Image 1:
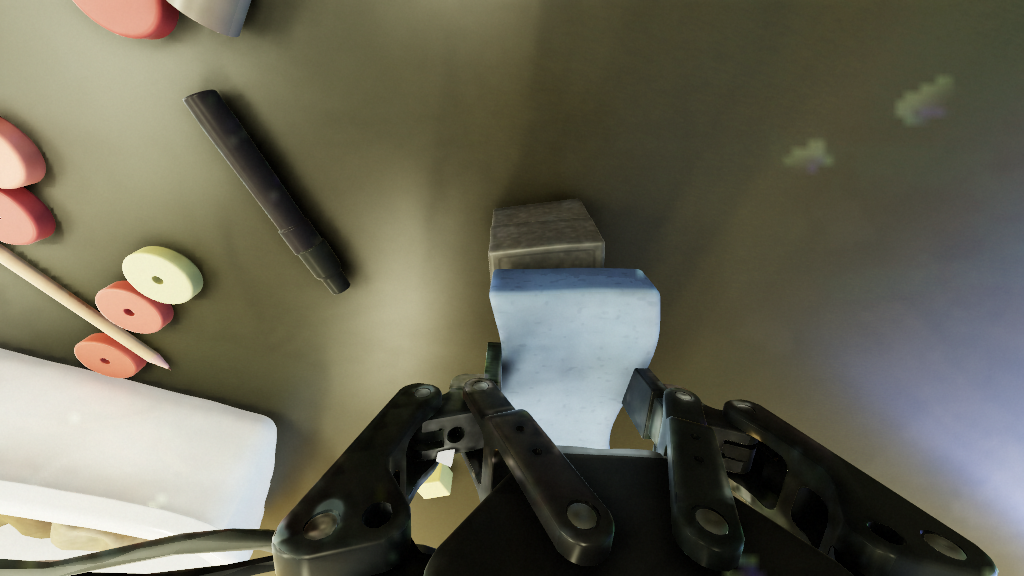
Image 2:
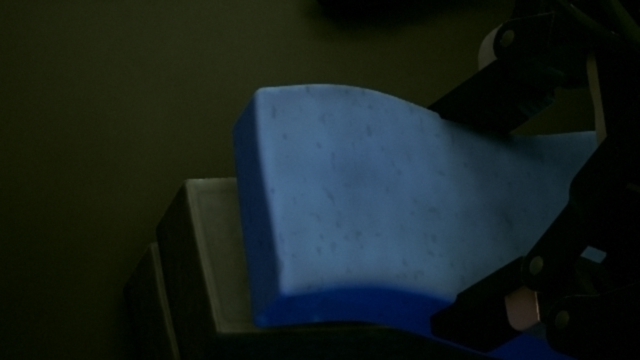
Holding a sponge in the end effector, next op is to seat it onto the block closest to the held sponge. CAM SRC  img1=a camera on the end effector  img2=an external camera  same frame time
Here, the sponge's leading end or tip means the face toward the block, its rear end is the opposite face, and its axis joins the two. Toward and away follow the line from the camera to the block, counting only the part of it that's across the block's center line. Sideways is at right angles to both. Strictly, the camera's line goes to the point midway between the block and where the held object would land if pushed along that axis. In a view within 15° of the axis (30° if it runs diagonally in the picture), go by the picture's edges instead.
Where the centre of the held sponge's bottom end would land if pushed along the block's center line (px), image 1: (555, 352)
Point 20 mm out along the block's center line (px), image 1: (554, 384)
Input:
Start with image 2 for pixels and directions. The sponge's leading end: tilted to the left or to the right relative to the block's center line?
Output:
Left
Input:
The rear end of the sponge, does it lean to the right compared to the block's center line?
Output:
Yes
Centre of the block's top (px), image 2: (409, 250)
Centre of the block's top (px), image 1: (550, 353)
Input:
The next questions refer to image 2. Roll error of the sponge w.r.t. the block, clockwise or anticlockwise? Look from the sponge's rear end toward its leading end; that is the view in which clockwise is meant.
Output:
Clockwise
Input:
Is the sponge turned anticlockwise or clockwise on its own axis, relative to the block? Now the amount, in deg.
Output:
Clockwise, 9°
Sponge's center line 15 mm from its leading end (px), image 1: (560, 385)
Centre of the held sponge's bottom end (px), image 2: (422, 245)
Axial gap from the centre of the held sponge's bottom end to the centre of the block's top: 7.2 mm
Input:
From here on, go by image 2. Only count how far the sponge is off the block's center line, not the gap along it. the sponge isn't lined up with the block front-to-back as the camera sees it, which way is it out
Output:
forward, toward the camera
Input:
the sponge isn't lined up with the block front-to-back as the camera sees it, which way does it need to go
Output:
back, away from the camera
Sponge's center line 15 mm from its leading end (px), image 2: (445, 219)
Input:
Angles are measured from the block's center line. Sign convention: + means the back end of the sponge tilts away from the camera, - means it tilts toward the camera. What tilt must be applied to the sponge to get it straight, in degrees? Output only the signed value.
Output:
-2
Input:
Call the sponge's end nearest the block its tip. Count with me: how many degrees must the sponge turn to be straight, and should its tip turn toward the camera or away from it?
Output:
2 degrees, away from the camera.
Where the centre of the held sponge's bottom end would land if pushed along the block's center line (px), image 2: (412, 258)
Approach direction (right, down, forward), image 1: [-0.01, -0.56, 0.83]
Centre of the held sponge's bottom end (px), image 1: (556, 363)
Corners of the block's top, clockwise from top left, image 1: (485, 250), (607, 239), (594, 423), (512, 429)
